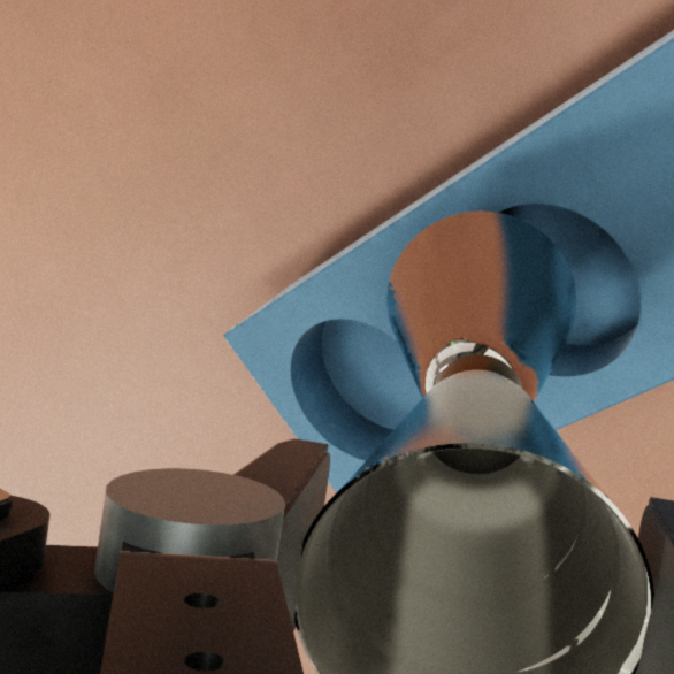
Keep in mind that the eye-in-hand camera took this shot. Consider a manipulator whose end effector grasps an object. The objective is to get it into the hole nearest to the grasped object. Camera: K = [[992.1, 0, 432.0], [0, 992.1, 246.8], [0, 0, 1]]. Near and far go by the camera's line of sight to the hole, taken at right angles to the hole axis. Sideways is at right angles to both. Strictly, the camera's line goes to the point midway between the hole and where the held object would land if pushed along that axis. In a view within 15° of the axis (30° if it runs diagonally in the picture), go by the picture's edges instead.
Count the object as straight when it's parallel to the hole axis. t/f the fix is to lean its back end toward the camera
false
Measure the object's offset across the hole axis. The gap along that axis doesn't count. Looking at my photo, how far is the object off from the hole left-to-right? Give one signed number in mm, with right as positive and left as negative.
-11 mm
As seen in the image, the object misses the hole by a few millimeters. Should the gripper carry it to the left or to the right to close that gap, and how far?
To the right, 11 mm
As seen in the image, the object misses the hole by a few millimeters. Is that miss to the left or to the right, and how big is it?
To the left, 11 mm
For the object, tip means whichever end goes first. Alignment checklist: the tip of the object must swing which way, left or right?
right
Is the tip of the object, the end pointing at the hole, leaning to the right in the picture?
No
